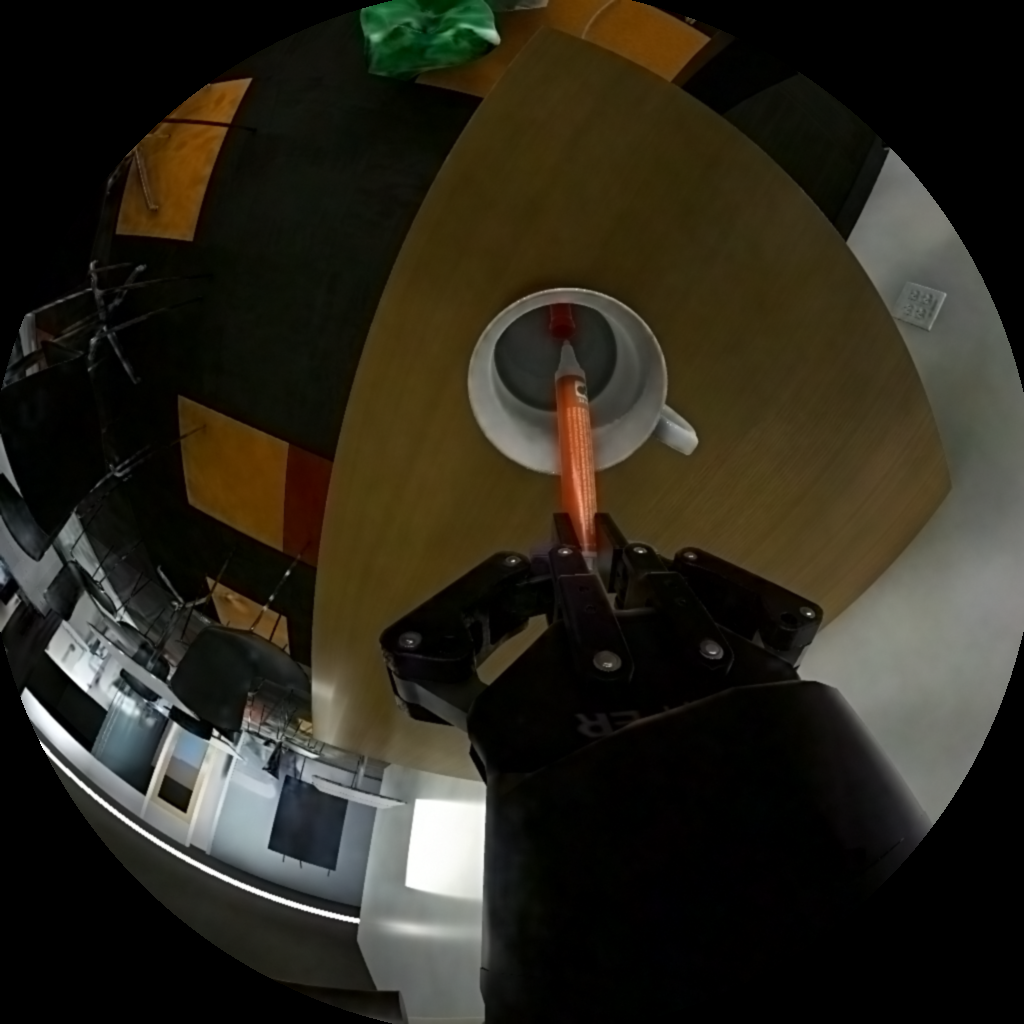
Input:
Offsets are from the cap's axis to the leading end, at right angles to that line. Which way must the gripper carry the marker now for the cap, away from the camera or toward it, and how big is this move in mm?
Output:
Toward the camera, 2.0 mm.
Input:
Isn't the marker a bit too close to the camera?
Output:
No
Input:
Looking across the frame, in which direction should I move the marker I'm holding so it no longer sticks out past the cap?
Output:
To the left.
